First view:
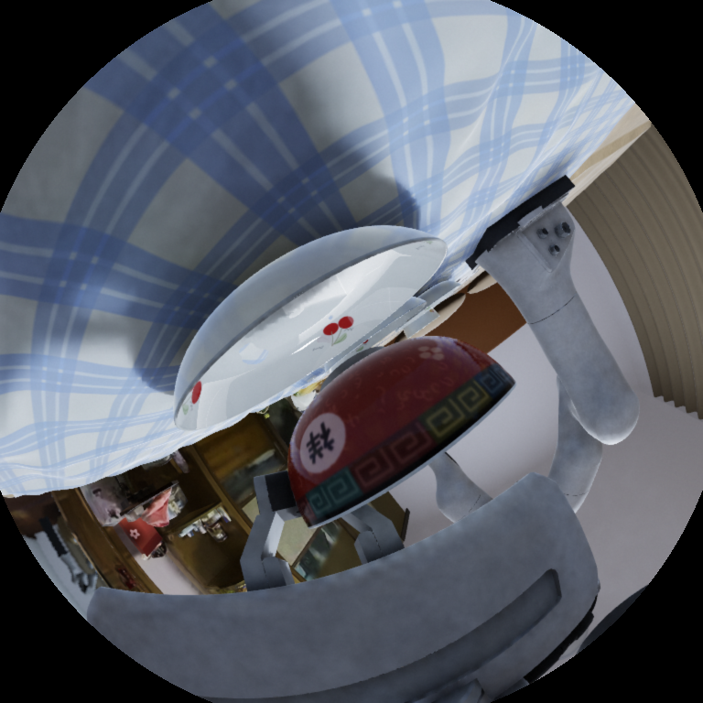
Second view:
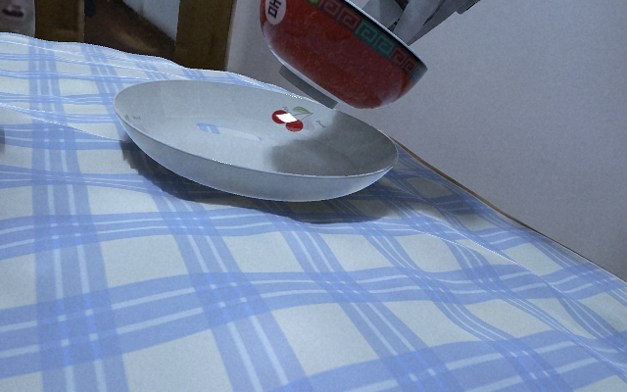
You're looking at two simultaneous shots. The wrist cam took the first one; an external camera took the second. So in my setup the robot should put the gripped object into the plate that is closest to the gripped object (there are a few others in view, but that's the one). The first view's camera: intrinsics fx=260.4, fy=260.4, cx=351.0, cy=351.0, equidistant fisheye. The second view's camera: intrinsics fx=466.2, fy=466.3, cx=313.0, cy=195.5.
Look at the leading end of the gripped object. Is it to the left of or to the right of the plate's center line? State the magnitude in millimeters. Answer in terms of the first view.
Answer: right, 8.3 mm
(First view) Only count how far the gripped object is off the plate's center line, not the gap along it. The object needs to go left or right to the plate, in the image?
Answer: Left
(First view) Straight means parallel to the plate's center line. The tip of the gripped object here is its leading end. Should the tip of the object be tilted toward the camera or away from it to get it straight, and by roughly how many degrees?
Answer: Toward the camera, 22°
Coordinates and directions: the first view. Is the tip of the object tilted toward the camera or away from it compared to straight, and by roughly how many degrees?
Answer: Away from the camera, 22°
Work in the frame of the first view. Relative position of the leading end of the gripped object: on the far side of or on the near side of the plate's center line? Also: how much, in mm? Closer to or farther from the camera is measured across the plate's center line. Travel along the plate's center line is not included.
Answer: near side, 23.1 mm
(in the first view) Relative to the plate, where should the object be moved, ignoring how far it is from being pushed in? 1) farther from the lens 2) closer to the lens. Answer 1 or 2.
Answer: 1
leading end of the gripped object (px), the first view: [356, 374]
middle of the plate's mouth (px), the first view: [320, 348]
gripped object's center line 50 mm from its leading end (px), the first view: [412, 454]
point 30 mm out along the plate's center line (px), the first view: [347, 388]
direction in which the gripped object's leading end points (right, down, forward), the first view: [-0.52, -0.73, 0.45]
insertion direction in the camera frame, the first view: [-0.57, -0.82, 0.08]
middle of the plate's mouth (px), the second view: [263, 118]
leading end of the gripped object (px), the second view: [306, 90]
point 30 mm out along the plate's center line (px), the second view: [271, 75]
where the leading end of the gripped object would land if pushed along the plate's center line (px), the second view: [298, 127]
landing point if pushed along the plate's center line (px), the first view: [328, 334]
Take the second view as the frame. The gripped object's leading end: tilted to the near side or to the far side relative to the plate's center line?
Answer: near side
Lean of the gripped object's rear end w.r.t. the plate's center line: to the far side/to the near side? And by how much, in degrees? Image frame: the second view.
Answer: far side, 5°
